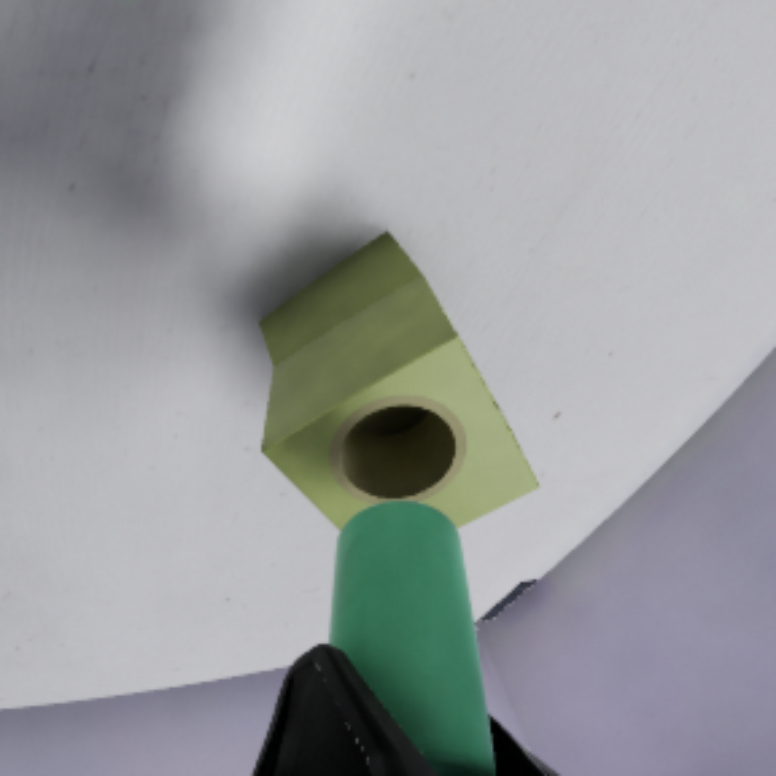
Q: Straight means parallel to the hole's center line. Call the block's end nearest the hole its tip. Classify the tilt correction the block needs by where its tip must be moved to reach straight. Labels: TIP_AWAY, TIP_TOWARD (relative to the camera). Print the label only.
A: TIP_TOWARD
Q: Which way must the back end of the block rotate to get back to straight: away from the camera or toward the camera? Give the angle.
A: Away from the camera, 4°
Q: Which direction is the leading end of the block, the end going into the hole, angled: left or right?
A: right
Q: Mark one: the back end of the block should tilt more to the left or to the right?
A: right
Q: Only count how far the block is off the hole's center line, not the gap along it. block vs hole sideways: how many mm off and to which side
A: 5 mm, left
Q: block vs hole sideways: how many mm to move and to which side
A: 5 mm, right
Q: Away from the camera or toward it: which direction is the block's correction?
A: Toward the camera.
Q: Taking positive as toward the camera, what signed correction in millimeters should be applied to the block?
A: +3 mm
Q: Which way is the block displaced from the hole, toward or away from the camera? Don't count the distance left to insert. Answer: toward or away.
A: away
